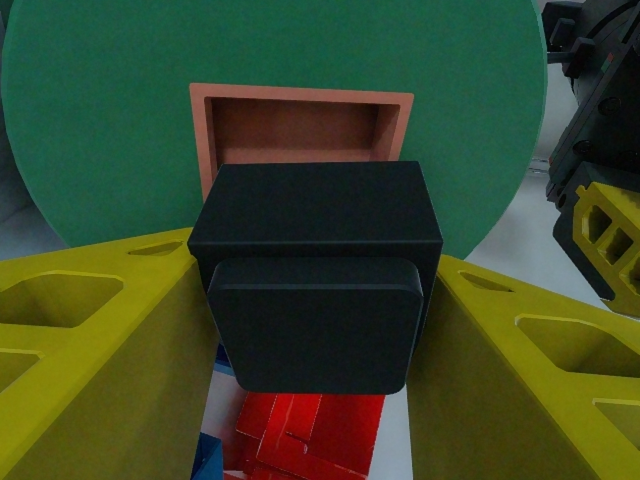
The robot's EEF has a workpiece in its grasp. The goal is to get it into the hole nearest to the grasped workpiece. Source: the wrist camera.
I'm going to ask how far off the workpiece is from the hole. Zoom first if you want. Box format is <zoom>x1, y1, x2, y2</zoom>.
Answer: <zoom>100, 20, 480, 400</zoom>
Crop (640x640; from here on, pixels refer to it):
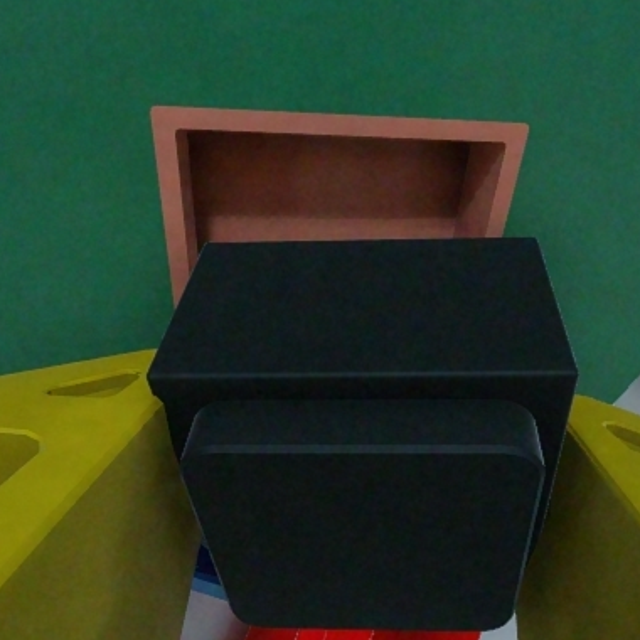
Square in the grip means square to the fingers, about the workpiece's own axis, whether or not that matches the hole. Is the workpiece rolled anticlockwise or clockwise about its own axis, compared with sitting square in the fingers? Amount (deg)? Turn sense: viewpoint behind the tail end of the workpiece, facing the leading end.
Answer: Anticlockwise, 7 deg
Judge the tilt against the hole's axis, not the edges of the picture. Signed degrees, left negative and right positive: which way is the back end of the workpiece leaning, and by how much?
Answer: -10°
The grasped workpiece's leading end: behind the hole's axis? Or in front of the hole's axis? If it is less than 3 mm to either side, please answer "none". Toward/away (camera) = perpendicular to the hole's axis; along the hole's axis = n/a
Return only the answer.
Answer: Behind
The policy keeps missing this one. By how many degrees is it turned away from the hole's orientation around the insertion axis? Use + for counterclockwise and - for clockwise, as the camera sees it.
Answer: 8°
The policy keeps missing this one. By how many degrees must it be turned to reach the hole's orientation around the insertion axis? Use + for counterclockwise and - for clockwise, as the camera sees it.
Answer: -8°
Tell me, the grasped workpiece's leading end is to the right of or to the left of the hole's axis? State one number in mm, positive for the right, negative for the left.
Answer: 2.0
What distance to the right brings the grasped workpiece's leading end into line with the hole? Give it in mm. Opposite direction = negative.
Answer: -2.0
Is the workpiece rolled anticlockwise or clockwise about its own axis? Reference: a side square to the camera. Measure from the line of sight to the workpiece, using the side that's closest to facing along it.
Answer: Anticlockwise
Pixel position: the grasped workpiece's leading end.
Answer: x=374, y=364
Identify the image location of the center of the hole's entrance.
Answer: x=338, y=279
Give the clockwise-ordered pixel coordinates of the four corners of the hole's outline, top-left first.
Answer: x=174, y=128, x=507, y=142, x=451, y=383, x=200, y=390
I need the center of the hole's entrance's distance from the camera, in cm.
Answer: 7.6 cm
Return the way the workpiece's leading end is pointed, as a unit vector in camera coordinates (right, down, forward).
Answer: [0.04, -0.67, 0.75]
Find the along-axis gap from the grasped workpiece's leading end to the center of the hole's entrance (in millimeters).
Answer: 10.8 mm
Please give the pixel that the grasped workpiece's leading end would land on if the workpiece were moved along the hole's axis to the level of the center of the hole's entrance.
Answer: x=361, y=309
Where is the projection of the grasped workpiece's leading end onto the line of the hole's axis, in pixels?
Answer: x=348, y=333
